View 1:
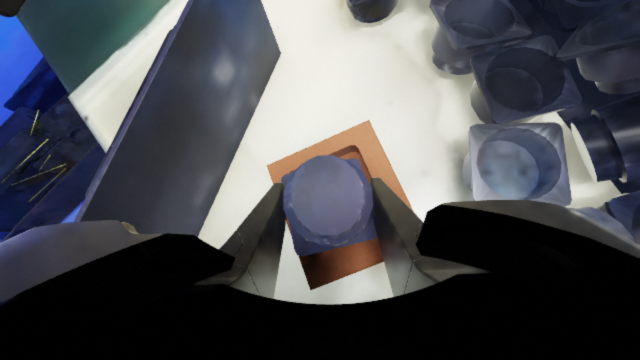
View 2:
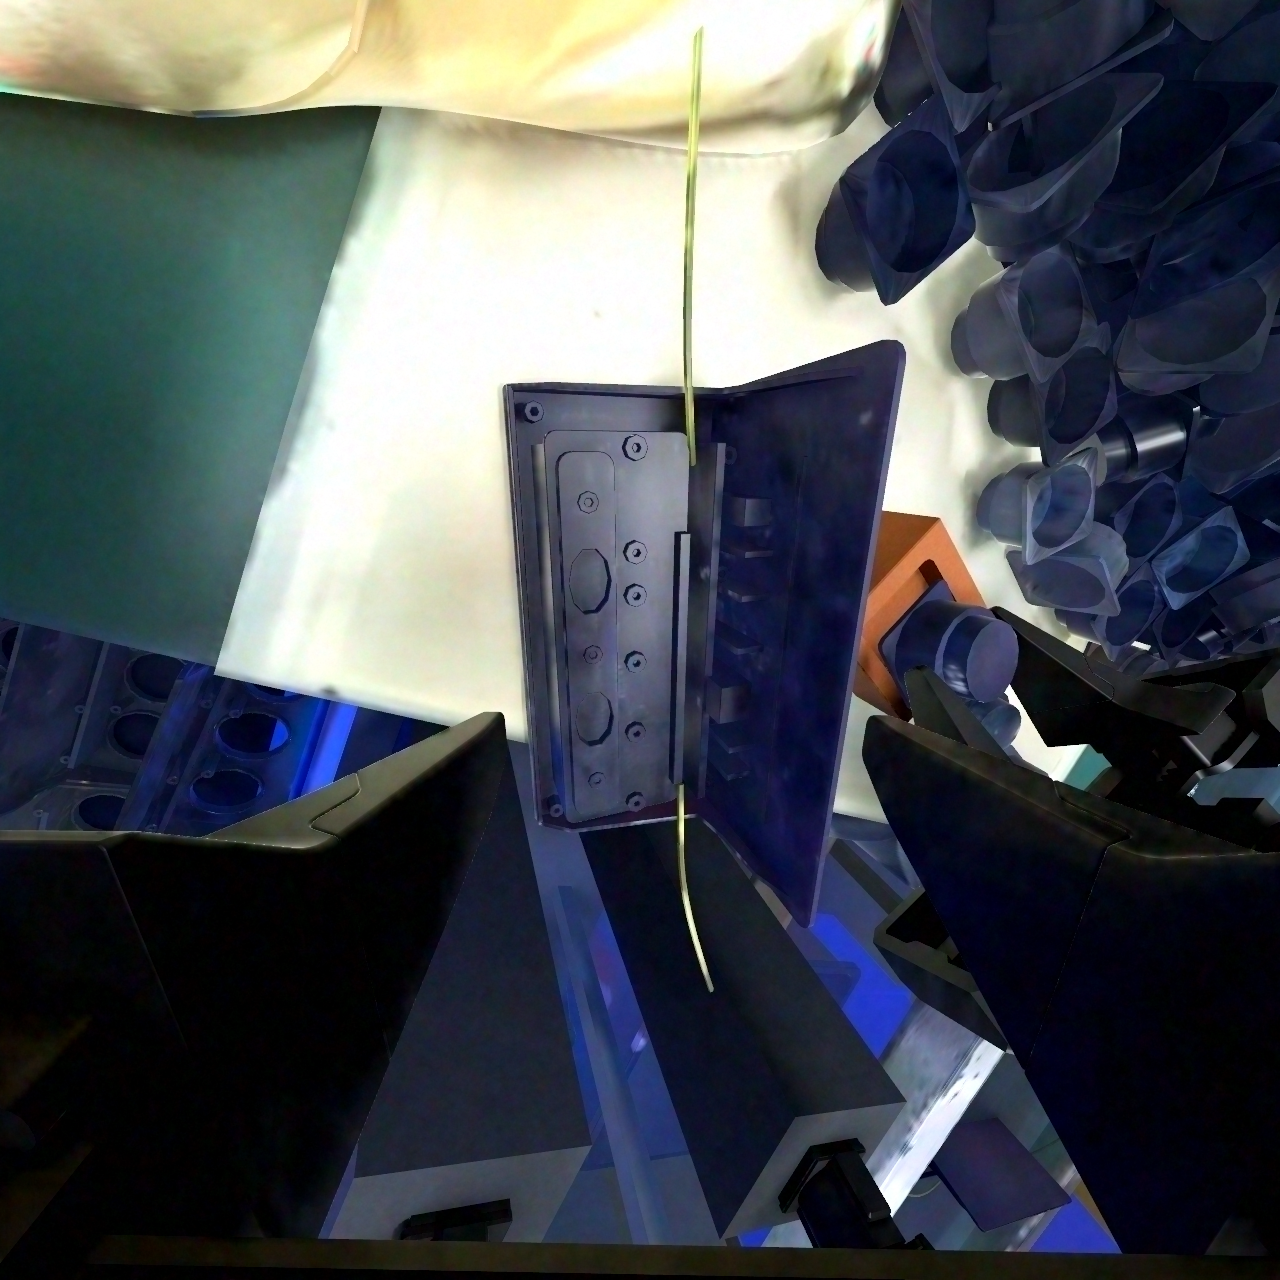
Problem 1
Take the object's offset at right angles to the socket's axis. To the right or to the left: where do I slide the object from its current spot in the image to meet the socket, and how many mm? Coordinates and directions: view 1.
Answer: To the right, 2 mm
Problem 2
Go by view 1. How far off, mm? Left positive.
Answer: 2 mm
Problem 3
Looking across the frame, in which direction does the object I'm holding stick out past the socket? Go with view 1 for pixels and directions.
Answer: To the left.
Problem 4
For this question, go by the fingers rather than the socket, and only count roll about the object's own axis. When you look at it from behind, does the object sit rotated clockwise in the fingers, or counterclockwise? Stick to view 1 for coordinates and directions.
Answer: counterclockwise
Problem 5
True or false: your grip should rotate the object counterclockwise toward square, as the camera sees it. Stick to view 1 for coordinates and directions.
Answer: False
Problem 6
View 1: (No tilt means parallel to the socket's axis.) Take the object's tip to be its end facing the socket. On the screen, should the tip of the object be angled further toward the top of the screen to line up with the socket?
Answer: Yes
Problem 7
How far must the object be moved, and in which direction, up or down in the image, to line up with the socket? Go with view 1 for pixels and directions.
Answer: 7 mm up
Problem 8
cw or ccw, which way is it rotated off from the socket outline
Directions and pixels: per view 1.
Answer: cw
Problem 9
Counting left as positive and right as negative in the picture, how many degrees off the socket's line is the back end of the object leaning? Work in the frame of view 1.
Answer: -7°
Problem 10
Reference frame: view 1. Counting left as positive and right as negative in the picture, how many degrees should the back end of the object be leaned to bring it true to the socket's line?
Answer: 7°
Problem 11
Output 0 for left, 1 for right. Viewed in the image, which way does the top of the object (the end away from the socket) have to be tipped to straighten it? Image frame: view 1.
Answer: 0
